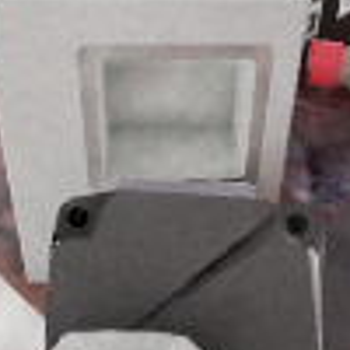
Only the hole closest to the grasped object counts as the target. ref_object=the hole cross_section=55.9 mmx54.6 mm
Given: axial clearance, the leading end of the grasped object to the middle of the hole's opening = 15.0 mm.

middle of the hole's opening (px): (175, 123)
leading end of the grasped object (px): (181, 222)
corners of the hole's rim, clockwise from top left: (94, 58), (257, 58), (243, 178), (102, 181)
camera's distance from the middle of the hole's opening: 24.4 cm
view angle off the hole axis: 35.5°
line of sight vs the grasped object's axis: 49.1°
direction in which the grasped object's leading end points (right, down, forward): [0.00, -0.71, 0.71]
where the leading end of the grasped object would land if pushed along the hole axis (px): (179, 196)
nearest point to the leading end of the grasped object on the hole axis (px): (177, 148)
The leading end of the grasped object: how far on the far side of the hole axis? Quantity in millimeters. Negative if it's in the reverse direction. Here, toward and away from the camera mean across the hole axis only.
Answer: 36.2
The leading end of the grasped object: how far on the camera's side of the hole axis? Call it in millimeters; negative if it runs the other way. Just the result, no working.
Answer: -36.2
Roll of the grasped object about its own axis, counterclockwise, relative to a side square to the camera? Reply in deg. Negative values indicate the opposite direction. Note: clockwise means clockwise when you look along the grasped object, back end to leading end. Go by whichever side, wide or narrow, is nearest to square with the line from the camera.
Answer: -0.8
